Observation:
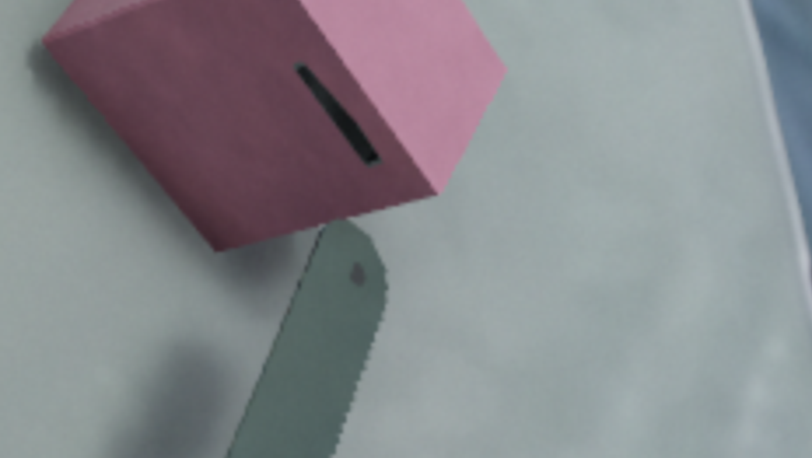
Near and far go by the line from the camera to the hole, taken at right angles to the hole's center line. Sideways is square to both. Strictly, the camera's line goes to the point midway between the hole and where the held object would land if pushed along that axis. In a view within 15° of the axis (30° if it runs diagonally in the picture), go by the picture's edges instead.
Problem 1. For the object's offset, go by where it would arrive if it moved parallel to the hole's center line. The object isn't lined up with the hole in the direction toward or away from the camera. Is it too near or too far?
Too far
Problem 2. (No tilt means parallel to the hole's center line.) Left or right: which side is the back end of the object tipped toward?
Right
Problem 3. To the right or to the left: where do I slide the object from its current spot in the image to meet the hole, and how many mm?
To the left, 9.0 mm
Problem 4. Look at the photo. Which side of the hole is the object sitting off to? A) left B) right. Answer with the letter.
B
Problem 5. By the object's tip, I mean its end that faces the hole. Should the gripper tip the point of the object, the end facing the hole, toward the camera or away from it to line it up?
Toward the camera
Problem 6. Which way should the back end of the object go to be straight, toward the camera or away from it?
Away from the camera, by 7°.
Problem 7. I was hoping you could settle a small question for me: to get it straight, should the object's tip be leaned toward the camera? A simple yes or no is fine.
Yes
